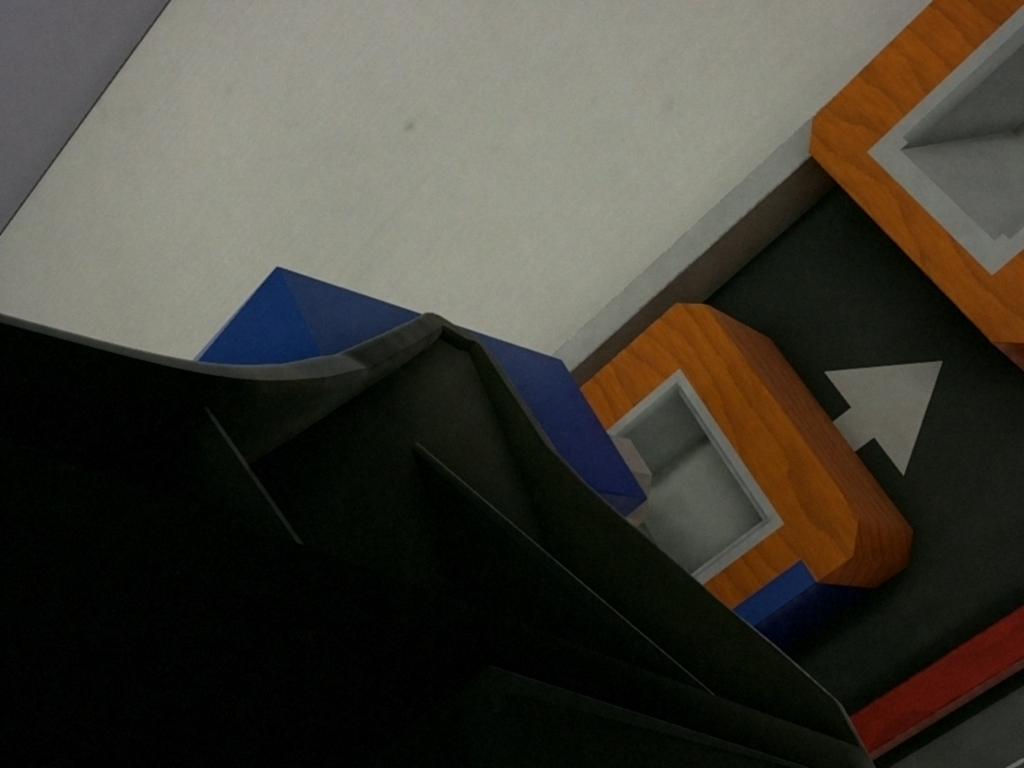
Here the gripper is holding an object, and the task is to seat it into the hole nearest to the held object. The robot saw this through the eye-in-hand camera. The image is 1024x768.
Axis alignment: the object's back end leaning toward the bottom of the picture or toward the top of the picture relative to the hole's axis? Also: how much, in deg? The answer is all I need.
Down, 1°
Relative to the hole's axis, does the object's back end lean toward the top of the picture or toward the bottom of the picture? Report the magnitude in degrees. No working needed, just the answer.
Down, 1°
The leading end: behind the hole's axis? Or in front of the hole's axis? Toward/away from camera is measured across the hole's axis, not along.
Behind
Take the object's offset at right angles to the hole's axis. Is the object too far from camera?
Yes
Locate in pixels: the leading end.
[603, 489]
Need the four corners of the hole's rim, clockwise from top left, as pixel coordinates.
[561, 483], [676, 385], [766, 520], [636, 618]
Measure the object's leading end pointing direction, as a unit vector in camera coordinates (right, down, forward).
[0.58, 0.16, 0.80]
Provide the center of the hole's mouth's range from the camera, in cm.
21.4 cm
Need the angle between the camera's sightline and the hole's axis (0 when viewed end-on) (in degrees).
29°
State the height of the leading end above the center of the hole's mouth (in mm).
16.5 mm
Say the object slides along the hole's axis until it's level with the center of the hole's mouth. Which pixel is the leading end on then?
[646, 498]
